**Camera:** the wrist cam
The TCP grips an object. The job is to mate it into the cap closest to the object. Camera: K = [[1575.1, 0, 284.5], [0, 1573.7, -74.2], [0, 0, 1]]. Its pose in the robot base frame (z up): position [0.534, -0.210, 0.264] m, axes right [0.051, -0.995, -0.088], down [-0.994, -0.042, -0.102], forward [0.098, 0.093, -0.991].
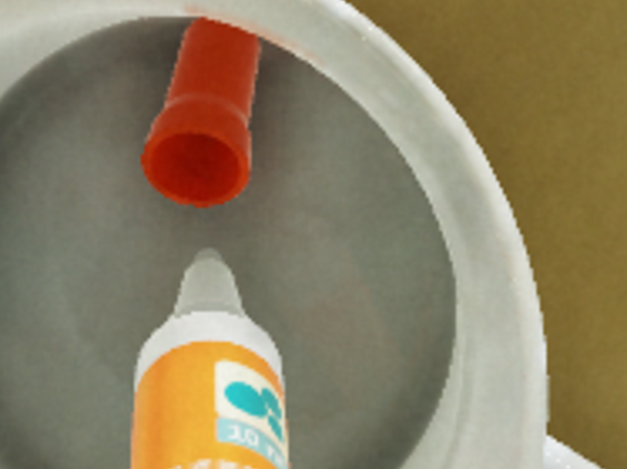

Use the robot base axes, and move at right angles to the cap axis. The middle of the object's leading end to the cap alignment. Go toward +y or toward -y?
+y
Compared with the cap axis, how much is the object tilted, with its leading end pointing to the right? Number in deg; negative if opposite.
-6
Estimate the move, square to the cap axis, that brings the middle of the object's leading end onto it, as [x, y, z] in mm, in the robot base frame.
[-1.9, 4.6, -1.6]
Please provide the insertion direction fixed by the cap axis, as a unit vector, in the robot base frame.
[0.65, 0.00, -0.76]
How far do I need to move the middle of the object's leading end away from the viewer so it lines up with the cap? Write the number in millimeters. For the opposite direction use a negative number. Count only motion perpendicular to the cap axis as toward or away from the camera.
+3.2
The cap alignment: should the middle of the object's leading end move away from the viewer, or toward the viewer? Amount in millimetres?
Away, 3.2 mm
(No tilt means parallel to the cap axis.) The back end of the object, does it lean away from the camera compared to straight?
No
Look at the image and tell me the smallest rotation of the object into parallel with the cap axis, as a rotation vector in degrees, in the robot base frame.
[-7, -15, -6]
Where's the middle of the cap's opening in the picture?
(195, 166)
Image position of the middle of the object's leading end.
(208, 258)
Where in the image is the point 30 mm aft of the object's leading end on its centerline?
(209, 401)
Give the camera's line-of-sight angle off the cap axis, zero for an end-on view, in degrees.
44°
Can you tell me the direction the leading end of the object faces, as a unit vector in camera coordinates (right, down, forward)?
[-0.05, -0.33, 0.94]
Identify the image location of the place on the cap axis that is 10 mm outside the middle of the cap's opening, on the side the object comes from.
(184, 217)
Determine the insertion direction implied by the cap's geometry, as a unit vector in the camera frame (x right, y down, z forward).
[0.10, -0.57, 0.82]
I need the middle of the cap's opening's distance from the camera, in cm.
22.3 cm
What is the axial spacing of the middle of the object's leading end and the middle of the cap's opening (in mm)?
19.3 mm
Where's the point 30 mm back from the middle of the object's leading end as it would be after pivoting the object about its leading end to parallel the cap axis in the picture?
(171, 454)
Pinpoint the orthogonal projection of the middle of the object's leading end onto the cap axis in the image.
(173, 269)
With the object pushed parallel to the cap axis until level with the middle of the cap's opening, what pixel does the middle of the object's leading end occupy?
(227, 155)
